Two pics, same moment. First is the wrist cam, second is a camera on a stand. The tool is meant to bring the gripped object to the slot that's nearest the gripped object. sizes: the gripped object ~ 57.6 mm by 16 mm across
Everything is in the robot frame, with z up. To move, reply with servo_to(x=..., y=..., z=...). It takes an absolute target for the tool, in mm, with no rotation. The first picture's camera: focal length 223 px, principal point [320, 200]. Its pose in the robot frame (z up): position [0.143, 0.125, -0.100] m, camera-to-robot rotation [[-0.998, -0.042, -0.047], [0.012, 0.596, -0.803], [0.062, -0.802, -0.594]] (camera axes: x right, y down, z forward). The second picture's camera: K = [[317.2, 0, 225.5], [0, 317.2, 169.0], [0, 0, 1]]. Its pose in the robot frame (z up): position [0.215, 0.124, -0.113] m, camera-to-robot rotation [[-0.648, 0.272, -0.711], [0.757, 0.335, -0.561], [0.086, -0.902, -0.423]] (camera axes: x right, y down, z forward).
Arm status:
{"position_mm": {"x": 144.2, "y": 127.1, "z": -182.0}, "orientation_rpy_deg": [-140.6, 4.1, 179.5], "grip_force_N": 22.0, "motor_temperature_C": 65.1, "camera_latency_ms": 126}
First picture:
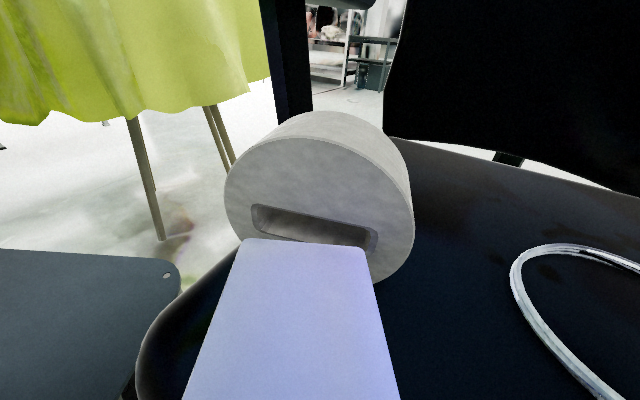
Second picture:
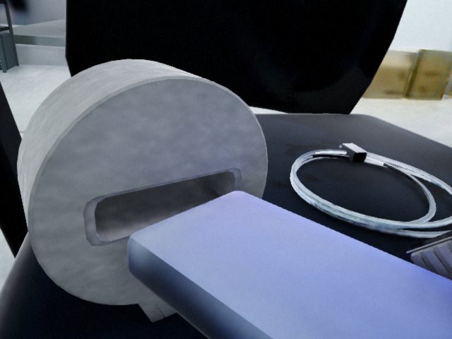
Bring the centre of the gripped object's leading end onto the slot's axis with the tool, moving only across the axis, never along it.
servo_to(x=144.4, y=127.0, z=-180.4)

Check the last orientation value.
[-140.6, 4.1, 179.5]

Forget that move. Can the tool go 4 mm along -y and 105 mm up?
servo_to(x=144.2, y=123.1, z=-77.0)
